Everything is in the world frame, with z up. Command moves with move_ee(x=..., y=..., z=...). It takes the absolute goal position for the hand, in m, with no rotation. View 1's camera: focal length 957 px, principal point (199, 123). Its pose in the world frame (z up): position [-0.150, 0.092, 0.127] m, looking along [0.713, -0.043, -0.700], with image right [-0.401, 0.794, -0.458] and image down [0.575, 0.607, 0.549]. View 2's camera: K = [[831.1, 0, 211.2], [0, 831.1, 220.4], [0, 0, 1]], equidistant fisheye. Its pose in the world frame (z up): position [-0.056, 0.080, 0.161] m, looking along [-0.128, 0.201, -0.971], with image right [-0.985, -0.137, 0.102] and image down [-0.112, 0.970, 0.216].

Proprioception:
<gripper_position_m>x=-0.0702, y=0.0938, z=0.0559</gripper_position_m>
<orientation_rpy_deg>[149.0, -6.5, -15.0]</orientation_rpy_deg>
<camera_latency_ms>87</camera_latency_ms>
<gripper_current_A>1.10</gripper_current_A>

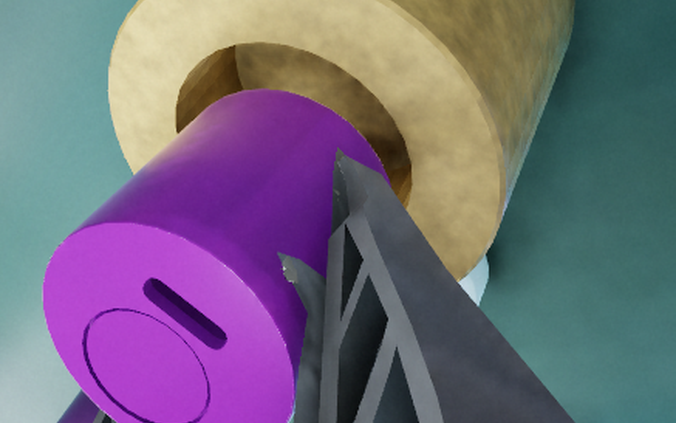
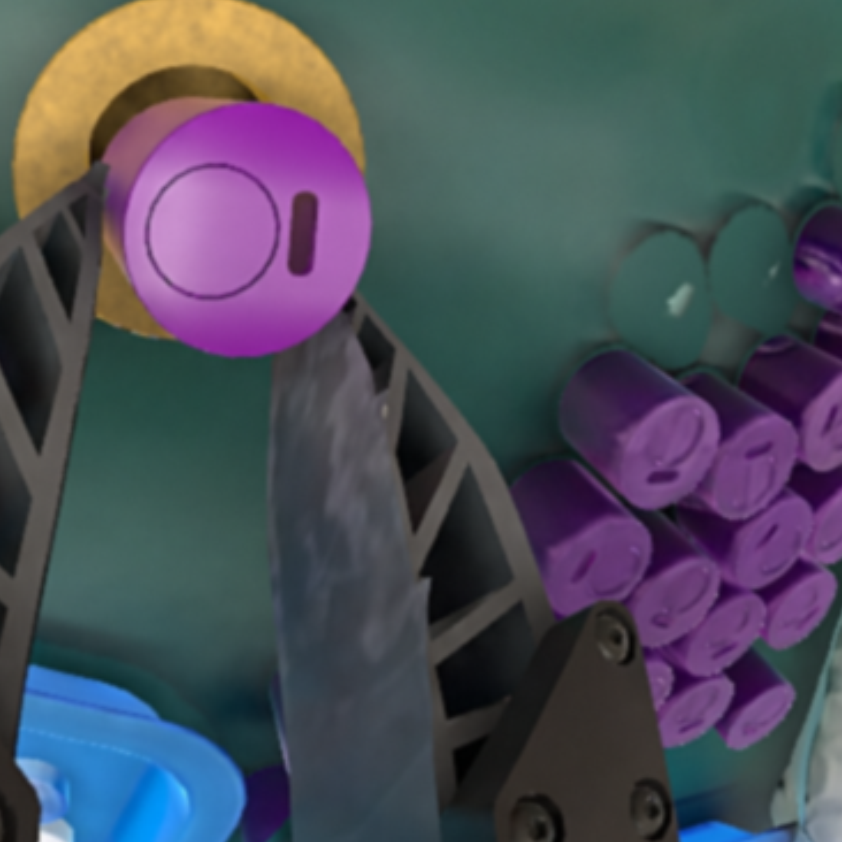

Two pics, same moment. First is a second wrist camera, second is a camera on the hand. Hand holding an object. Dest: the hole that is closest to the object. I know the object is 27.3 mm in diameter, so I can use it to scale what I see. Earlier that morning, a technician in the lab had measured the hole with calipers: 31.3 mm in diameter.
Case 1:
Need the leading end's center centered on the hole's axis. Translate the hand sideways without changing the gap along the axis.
move_ee(x=-0.0703, y=0.0915, z=0.0559)
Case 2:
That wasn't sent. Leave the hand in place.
move_ee(x=-0.0702, y=0.0938, z=0.0559)
